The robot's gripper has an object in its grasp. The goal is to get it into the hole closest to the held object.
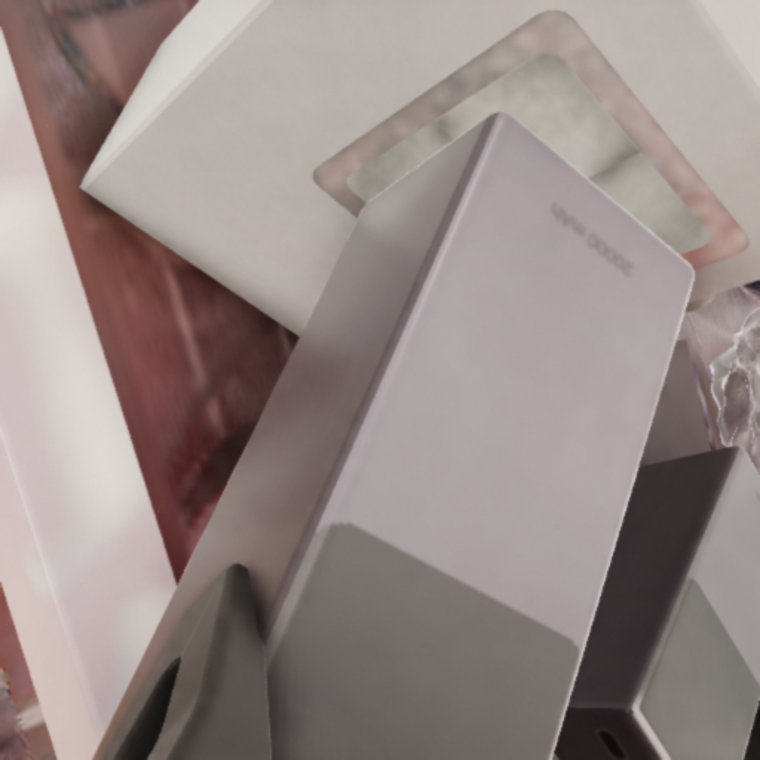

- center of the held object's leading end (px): (521, 230)
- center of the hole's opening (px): (522, 210)
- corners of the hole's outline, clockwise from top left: (340, 181), (551, 44), (716, 241), (504, 319)
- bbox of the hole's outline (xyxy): [340, 44, 716, 319]
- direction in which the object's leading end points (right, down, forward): [0.38, -0.86, 0.34]
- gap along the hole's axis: 5.9 mm
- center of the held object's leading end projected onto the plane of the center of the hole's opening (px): (525, 208)

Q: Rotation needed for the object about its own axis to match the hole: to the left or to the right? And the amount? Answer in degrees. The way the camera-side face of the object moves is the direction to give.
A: right, 10 degrees

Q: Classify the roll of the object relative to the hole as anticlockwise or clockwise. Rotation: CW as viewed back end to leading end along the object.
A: anticlockwise

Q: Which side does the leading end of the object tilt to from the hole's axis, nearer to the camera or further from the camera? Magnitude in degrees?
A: nearer, 8 degrees

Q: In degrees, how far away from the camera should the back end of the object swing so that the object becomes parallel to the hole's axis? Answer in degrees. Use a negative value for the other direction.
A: -8

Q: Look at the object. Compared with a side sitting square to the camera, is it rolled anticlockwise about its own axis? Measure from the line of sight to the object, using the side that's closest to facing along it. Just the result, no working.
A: no
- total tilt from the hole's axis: 12 degrees
